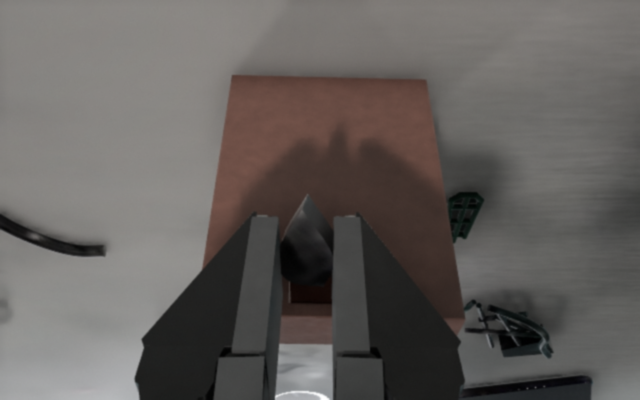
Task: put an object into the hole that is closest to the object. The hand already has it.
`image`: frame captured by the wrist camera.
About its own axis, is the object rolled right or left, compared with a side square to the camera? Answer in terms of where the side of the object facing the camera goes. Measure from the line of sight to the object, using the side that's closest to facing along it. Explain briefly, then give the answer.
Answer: Across its leading end, its midline runs from (287, 274) to (326, 281)
Square to the camera, that would run from (286, 277) to (326, 278)
So it's rolled about 12° left
Answer: Left
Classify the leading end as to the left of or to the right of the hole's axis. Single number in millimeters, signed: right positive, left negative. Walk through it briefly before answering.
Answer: Leading end at (306, 277), hole at (319, 289)
Gap along the axis ≈ 12.0 mm
Pushed straight in, it lands at (306, 299)
Its miss has a component of 13.2 px left
Scale that way ≈ 3.69 px/mm
Offset = 13.2 / 3.69 = 3.6 mm
Answer: -3.6
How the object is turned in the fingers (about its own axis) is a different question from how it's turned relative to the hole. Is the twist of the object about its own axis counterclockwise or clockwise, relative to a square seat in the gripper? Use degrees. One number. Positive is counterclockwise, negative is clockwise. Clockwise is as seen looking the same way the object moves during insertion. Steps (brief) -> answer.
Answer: Across its leading end, its midline runs from (287, 274) to (326, 281)
Square in the fingers, that would run from (286, 277) to (326, 278)
So it's rolled about 11° clockwise
Answer: -11
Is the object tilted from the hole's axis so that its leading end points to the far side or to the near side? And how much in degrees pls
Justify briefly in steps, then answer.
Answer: Leading end at (306, 277)
20 mm back along its center line: (307, 219)
If it were straight, that would be at (307, 233)
The difference has a component of 15.7 px to the far side
At about 3.66 px/mm, that's 15.7 / 3.66 = 4.3 mm
Its tail end leans asin(4.3 / 20) = 12° that way, so its leading end points to the near side
Answer: Near side, 12°
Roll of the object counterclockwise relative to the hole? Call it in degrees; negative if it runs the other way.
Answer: -12
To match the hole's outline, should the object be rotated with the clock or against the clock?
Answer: against
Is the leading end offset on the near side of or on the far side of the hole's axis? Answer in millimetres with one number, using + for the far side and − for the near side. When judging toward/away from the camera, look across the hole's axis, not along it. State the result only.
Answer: -3.1
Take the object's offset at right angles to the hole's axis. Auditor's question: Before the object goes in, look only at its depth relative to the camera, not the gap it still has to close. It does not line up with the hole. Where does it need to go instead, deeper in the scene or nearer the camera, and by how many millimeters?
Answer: Deeper in the scene, 3.1 mm
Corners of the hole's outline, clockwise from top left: (289, 276), (350, 277), (351, 304), (288, 303)
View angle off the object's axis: 42°
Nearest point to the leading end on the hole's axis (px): (321, 267)
